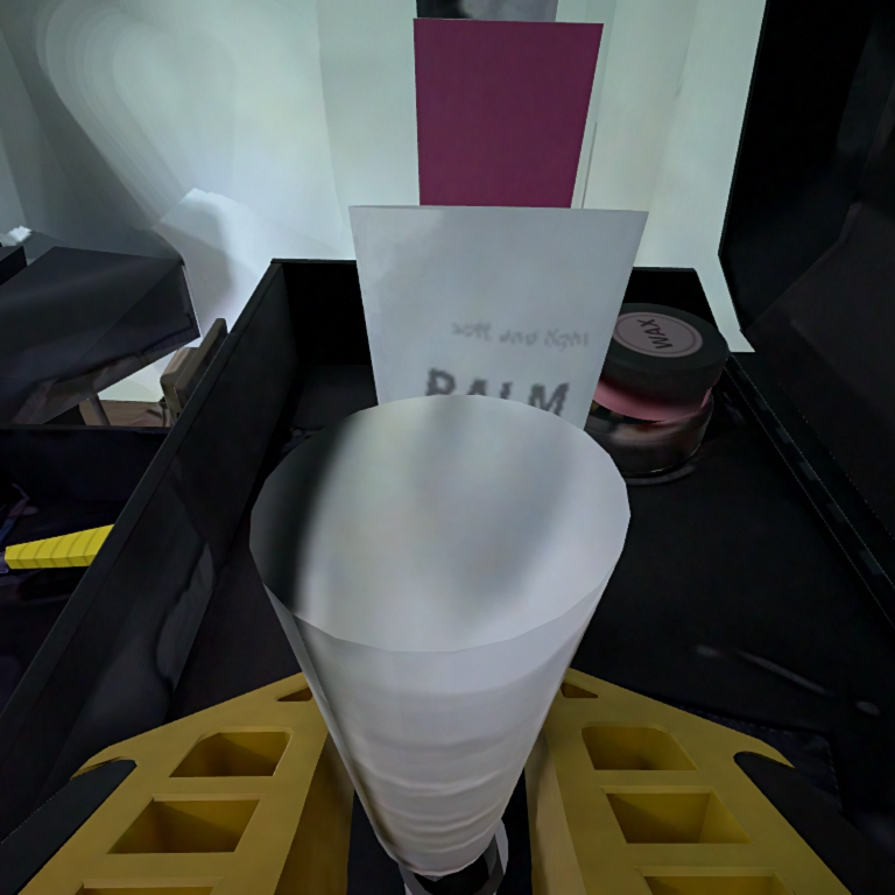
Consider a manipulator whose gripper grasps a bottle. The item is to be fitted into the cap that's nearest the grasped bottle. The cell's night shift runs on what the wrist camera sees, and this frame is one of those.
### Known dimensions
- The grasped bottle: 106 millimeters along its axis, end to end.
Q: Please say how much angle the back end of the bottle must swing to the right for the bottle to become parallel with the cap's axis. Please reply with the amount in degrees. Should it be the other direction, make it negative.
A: 0

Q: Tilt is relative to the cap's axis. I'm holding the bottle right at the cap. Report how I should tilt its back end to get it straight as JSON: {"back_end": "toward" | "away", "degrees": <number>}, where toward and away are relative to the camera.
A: {"back_end": "away", "degrees": 4}

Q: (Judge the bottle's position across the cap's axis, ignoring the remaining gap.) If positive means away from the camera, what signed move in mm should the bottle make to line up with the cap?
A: -2 mm

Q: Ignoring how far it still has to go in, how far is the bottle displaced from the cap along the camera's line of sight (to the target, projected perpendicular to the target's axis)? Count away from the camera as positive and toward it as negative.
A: +2 mm

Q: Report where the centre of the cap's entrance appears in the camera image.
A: x=452, y=845

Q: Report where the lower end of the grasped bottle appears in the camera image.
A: x=433, y=831

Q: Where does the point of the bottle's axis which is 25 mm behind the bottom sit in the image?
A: x=435, y=793

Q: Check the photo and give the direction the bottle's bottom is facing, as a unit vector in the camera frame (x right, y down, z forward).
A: [-0.02, 0.72, 0.69]

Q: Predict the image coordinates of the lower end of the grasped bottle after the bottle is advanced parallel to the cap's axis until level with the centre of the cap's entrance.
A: x=433, y=835

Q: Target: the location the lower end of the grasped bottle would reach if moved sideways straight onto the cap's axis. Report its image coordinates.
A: x=452, y=841

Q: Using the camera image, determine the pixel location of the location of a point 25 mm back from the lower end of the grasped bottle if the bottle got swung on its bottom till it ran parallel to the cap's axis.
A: x=434, y=784
